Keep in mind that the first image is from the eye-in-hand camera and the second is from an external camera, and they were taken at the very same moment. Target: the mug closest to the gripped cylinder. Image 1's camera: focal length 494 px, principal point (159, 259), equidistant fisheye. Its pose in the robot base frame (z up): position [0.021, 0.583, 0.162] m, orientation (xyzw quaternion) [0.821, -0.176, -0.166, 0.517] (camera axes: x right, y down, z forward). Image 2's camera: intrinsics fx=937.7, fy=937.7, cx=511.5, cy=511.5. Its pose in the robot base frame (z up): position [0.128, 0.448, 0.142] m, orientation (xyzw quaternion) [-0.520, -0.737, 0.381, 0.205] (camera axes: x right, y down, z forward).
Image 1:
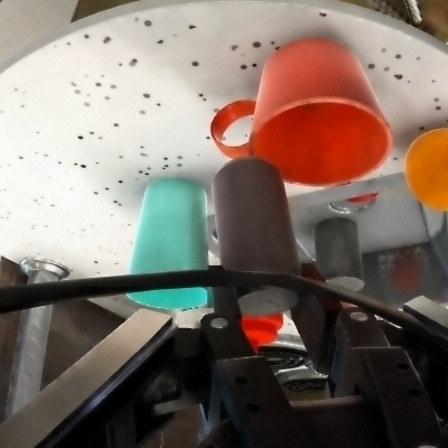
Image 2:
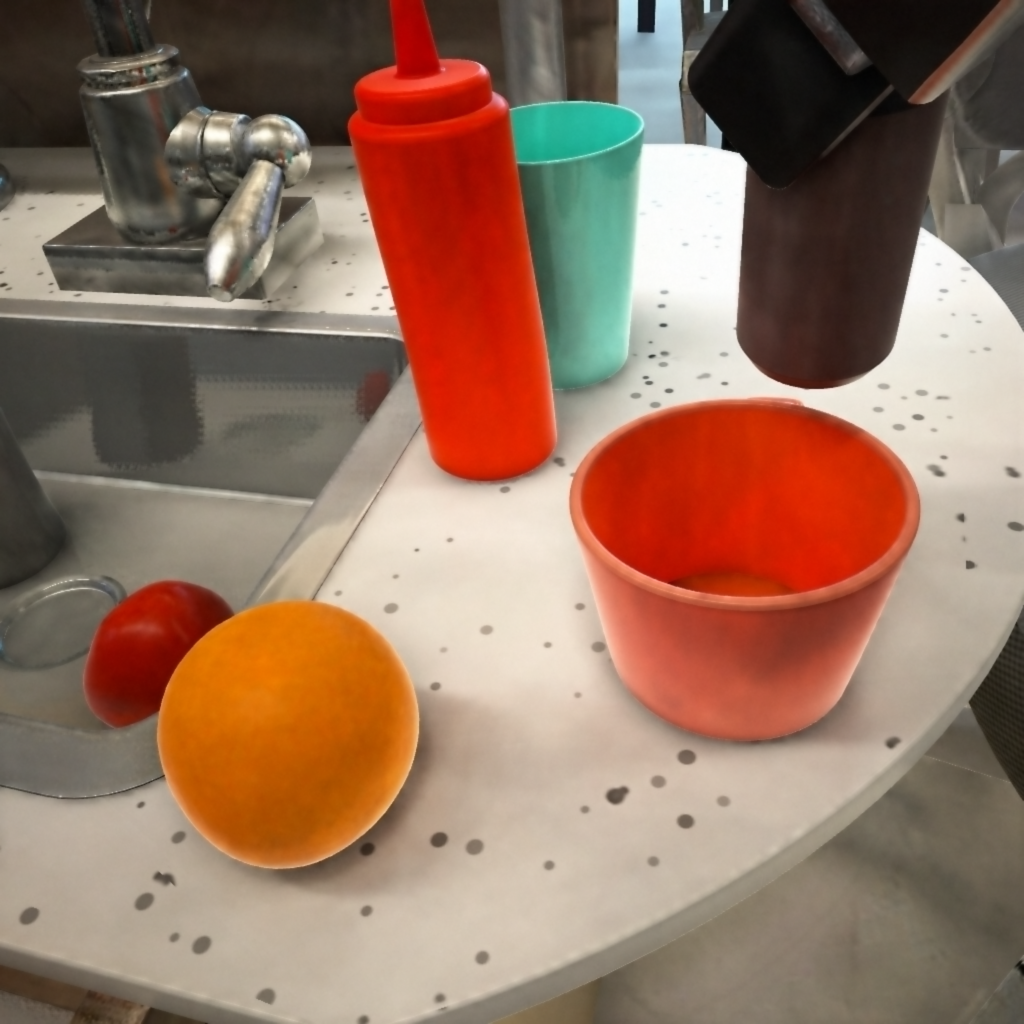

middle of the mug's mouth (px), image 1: (321, 147)
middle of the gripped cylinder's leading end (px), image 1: (245, 175)
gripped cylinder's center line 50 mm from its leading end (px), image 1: (264, 292)
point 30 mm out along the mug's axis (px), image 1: (327, 213)
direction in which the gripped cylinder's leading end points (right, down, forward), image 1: [-0.03, -0.87, 0.50]
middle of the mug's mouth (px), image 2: (737, 489)
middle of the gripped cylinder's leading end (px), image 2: (812, 348)
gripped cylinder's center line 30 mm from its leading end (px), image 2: (833, 198)
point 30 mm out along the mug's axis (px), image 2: (748, 332)
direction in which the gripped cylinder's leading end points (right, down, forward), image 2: [0.12, 0.67, 0.74]
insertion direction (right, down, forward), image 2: [0.09, 0.77, 0.63]
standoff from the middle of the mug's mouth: 12 mm
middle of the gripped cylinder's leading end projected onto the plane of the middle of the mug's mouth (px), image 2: (805, 403)
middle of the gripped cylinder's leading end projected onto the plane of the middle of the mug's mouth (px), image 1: (245, 151)
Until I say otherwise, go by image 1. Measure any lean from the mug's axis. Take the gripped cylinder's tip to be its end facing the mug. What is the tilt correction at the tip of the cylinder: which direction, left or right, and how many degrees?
Right, 8°
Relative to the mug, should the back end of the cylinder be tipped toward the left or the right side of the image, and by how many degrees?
Toward the left side, 8 degrees
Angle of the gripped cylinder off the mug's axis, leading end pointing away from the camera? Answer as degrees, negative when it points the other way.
4
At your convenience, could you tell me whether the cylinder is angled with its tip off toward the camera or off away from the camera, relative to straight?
Away
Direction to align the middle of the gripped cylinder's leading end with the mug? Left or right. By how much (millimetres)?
right, 30 mm
